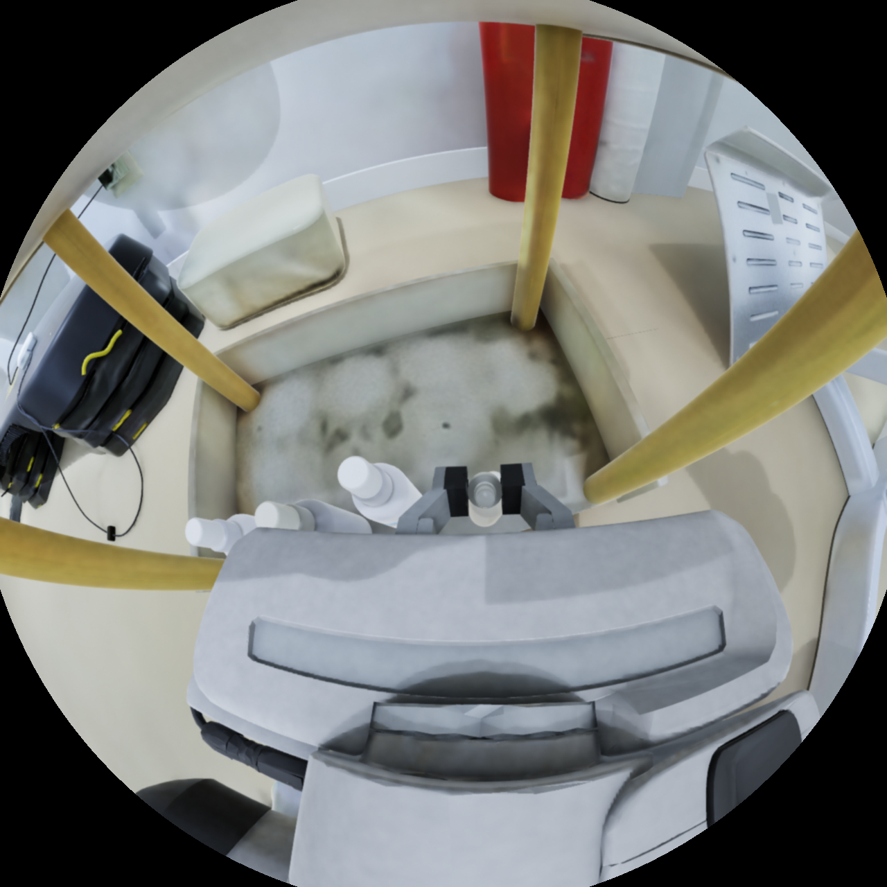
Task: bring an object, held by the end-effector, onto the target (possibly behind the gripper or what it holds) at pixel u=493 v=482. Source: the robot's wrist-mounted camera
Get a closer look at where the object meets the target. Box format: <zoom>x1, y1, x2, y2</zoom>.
<zoom>430, 430, 540, 540</zoom>
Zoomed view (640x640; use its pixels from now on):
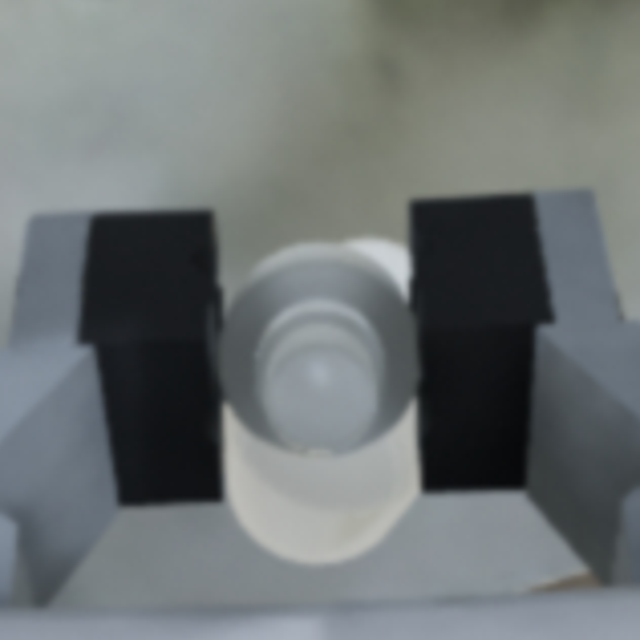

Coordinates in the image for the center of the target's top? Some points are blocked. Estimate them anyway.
(370, 304)

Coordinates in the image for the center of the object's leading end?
(319, 336)

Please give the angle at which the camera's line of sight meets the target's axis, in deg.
13 degrees

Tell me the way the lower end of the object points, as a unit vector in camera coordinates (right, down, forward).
[0.12, 0.00, 0.99]

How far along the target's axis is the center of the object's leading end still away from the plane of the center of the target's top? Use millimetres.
Can't tell exactly when looking along the axis: about 0 to 14 mm. A look from the side would help.

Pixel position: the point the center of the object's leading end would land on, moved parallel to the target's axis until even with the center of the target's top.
(317, 342)

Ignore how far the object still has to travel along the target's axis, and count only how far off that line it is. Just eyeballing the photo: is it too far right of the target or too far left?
It's too far left.

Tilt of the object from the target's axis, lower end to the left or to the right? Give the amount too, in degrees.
right, 2 degrees

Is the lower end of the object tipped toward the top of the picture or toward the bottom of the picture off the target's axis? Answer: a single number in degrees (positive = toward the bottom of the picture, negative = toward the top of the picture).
-19

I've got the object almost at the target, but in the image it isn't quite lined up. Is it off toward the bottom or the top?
bottom

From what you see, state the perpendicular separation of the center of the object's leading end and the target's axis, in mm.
5.6 mm
